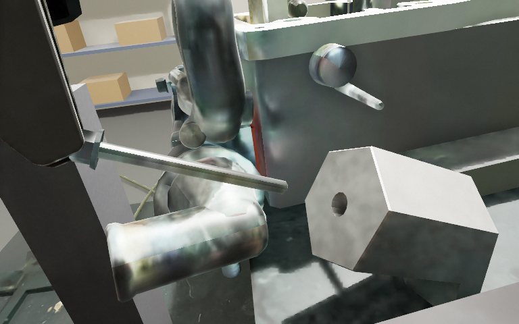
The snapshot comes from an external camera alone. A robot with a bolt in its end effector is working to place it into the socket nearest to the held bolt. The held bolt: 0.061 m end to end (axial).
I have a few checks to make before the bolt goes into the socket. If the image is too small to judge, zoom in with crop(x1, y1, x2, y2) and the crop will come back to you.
crop(200, 90, 390, 280)
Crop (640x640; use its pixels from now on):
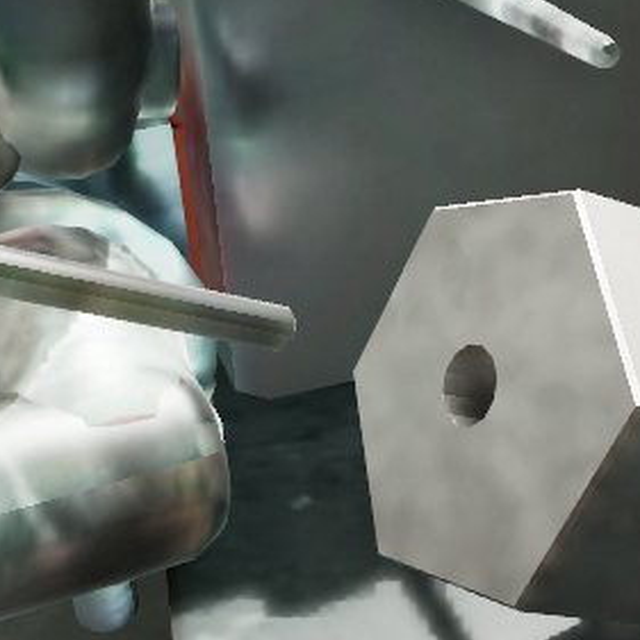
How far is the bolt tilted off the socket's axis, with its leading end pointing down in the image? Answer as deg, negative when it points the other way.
0
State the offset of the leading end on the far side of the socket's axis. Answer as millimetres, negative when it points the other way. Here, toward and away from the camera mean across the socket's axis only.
0.3
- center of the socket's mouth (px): [468, 385]
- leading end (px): [286, 330]
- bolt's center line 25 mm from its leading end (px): [33, 278]
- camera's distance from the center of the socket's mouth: 11.6 cm
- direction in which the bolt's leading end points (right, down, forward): [0.90, 0.21, 0.38]
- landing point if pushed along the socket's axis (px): [470, 369]
